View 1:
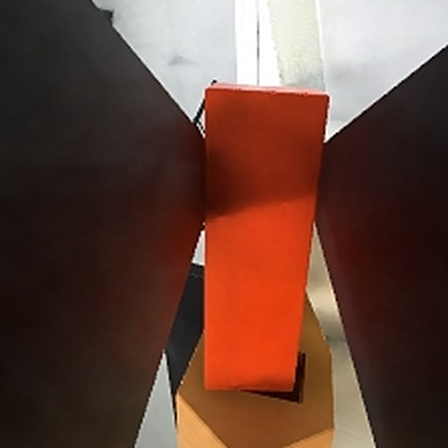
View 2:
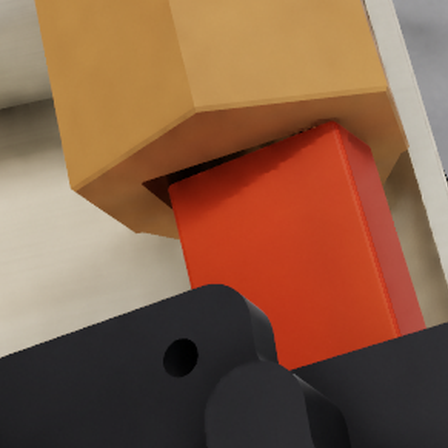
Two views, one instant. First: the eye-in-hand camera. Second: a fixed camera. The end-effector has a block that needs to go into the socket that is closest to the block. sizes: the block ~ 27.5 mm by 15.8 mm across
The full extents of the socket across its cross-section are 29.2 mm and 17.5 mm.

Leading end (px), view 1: (249, 367)
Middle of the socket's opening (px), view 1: (260, 367)
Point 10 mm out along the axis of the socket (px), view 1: (262, 345)
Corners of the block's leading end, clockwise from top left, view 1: (211, 345), (288, 348), (293, 392), (204, 390)
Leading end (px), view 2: (268, 164)
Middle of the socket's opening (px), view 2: (247, 170)
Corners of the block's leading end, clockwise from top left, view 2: (165, 185), (334, 117), (370, 143), (211, 204)
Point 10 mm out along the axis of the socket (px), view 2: (263, 231)
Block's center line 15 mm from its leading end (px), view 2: (294, 258)
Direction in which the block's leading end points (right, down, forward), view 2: [-0.20, -0.91, 0.36]
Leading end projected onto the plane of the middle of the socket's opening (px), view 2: (267, 161)
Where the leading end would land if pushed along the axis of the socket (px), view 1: (249, 368)
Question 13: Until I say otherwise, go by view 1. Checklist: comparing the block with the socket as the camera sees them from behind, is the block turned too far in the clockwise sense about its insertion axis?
No
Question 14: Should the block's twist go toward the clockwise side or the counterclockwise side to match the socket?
clockwise
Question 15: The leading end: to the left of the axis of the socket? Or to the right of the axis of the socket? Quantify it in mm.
4 mm left
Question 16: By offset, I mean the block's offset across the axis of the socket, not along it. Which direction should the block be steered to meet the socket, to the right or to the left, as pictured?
It should be steered to the right.
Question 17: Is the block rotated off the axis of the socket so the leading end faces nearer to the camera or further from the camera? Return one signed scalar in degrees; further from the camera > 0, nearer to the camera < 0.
-1
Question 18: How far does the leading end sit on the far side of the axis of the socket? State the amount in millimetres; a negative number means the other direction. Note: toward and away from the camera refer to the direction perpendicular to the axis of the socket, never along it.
-1
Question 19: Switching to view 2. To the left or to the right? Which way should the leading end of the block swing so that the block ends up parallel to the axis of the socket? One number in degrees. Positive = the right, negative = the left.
0
